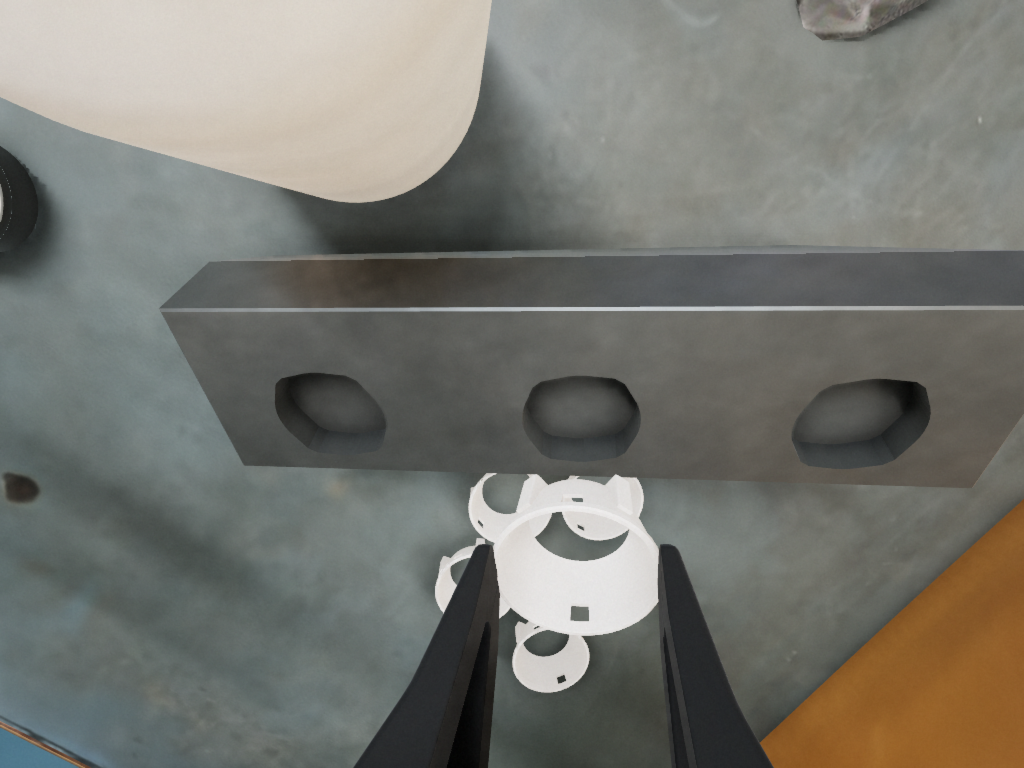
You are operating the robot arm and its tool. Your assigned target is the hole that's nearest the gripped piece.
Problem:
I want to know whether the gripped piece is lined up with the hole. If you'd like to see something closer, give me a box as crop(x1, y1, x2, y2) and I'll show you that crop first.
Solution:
crop(320, 300, 730, 710)
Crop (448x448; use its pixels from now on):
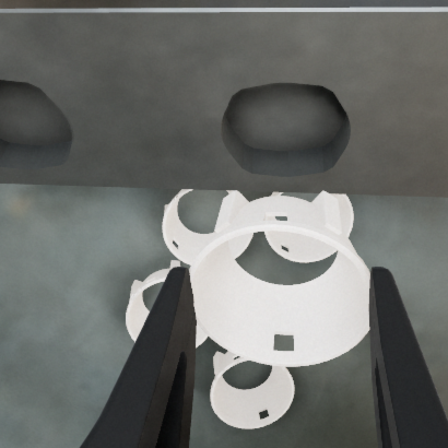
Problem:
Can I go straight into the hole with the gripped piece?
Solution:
Not yet. Swing the gripped piece's back end 12.7 degrees to the far side, pivoting on its leading end. Then slide it straight in.
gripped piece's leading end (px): x=282, y=244
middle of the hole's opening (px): x=284, y=132
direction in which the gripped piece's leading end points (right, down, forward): [0.14, -0.45, 0.88]
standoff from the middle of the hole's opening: 36.6 mm
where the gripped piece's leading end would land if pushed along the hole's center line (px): x=283, y=133
